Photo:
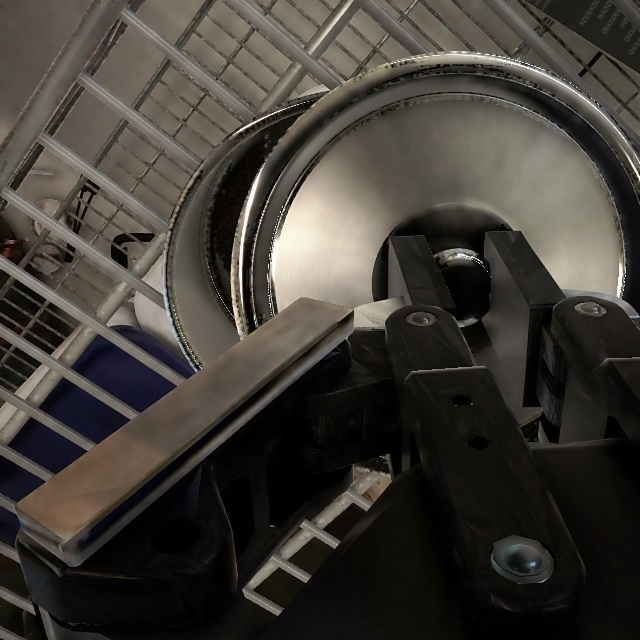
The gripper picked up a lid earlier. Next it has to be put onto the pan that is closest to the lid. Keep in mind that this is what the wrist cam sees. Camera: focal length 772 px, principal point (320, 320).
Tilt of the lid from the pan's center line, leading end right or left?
Left
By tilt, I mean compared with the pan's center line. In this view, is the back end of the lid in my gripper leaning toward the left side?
No
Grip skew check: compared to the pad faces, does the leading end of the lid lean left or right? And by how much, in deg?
Left, 1°
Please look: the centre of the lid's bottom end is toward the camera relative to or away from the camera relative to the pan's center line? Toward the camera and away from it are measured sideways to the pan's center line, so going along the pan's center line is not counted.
Toward
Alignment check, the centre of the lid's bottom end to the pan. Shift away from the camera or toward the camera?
Away
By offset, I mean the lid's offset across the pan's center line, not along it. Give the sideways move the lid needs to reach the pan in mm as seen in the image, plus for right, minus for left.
-21.0 mm
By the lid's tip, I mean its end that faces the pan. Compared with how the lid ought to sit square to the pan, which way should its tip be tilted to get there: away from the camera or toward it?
Toward it
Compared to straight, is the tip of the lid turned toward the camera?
No
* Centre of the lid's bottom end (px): (447, 278)
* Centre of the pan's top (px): (359, 293)
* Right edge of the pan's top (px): (561, 254)
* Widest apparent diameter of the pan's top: 399 px
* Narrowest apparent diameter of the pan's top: 355 px
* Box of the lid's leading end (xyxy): [261, 85, 629, 451]
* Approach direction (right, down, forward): [0.01, -0.49, 0.87]
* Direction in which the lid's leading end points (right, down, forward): [-0.04, -0.24, 0.97]
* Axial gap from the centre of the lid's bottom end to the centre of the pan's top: 11.0 mm
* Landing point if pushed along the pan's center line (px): (440, 258)
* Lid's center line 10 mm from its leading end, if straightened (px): (453, 298)
